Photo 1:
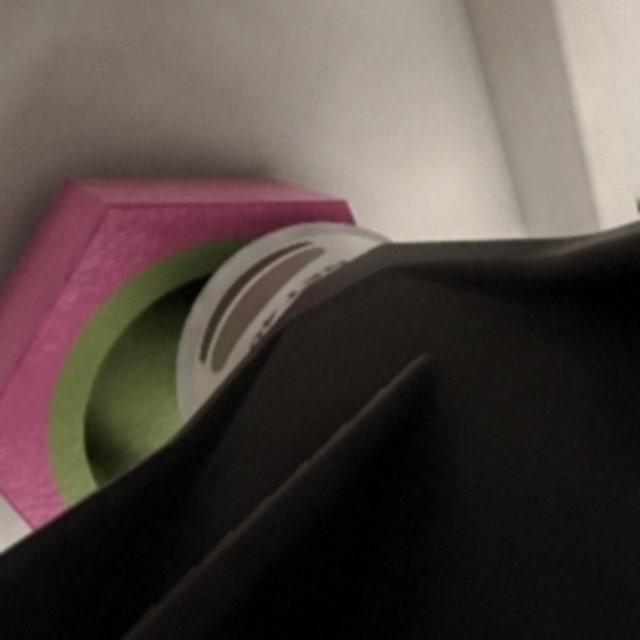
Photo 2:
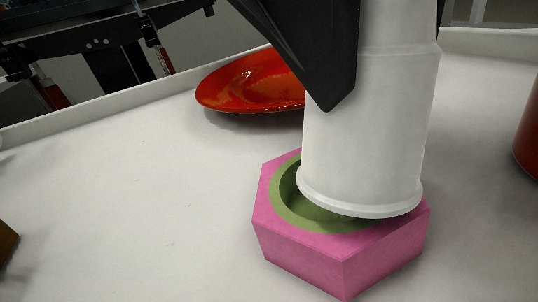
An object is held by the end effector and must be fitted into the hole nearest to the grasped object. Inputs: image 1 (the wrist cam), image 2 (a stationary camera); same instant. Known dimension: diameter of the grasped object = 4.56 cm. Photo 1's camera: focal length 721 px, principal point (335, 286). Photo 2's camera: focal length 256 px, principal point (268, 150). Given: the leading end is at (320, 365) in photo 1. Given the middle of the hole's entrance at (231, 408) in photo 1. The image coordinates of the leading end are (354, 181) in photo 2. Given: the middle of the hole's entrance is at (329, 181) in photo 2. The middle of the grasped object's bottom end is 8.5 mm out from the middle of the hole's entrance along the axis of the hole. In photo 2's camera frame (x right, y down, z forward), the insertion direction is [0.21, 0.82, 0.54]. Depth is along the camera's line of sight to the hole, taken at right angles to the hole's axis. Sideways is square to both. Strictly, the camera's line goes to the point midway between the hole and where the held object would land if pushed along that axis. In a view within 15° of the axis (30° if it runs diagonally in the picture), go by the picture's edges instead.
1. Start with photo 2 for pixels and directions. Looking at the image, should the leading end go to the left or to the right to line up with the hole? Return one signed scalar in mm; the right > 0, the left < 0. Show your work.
Leading end at (354, 181), hole at (329, 181)
Gap along the axis ≈ 8.5 mm
Pushed straight in, it lands at (355, 197)
Its miss has a component of 24.1 px to the right
Scale that way ≈ 2.41 px/mm
Offset = 24.1 / 2.41 = 10.0 mm
Answer: -10.0

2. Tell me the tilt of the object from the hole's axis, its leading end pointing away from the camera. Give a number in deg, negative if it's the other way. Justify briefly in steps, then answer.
If it were straight, the object would be seen about 48° from end-on
It's seen about 60° from end-on
Its back end leans 60 - 48 = 12° further from the camera, so its leading end points nearer to the camera
Answer: -12

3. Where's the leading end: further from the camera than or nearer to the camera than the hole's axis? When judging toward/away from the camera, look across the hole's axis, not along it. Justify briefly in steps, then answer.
Photo 2: leading end at (354, 181), hole at (329, 181)
Photo 1: leading end at (320, 365), hole at (231, 408)
Let g be the gap along the axis, d the offset away from photo 2's camera, and s the offset to the right in photo 2
s ≈ 10.0 mm
In photo 2 it looks -0.9 mm out along the axis: 0.75 g + 0.66 d - 0.04 s = -0.9
In photo 1 it looks 5.4 mm out along the axis: 0.56 g - 0.6 d - 0.57 s = 5.4
Solving: g = 8.6 mm, d = -10.5 mm
Answer: Nearer

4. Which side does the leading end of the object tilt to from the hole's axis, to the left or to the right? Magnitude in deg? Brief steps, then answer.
Leading end at (354, 181)
50 mm back along its center line: (370, 43)
If it were straight, that would be at (350, 50)
The difference has a component of 24.1 px to the right
At about 3.58 px/mm, that's 24.1 / 3.58 = 6.7 mm
Its back end leans asin(6.7 / 50) = 8° that way, so its leading end points to the left
Answer: Left, 8°
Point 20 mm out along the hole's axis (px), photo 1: (287, 464)
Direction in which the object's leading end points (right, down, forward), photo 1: [-0.35, -0.12, 0.93]
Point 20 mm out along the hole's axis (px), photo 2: (326, 144)
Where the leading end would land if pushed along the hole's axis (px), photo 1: (295, 348)

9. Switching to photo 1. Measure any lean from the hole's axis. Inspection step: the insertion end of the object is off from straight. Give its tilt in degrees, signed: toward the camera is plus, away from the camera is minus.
-14°

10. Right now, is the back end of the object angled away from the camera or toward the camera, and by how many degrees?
Toward the camera, 14 degrees
